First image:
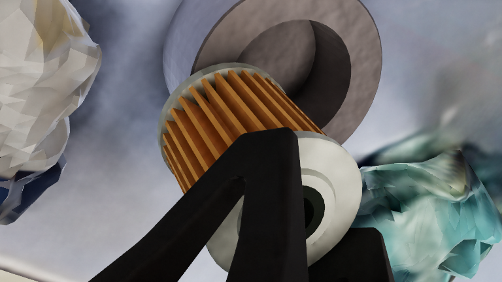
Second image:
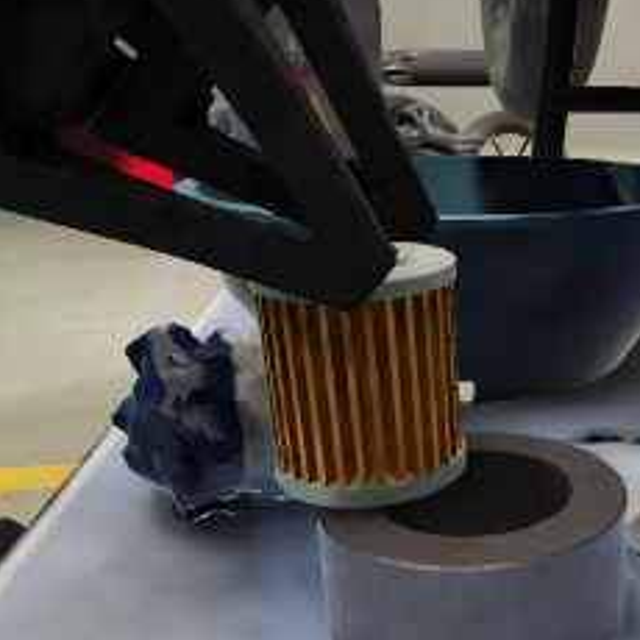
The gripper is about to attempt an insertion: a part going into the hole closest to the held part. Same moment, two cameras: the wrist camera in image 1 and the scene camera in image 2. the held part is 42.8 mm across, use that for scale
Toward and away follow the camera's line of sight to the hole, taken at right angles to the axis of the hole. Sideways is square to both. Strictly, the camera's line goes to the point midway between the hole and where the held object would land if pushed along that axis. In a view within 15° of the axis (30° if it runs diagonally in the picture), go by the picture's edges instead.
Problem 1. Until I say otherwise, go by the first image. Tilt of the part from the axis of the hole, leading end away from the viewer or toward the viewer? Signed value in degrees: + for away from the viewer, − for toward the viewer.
-1
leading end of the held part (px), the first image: (224, 126)
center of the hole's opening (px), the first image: (291, 86)
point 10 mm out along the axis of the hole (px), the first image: (304, 98)
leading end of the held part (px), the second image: (373, 464)
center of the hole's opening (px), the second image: (474, 489)
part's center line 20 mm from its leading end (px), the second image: (365, 383)
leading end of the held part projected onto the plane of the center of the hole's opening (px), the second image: (374, 473)
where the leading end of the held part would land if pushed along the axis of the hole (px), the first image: (221, 123)
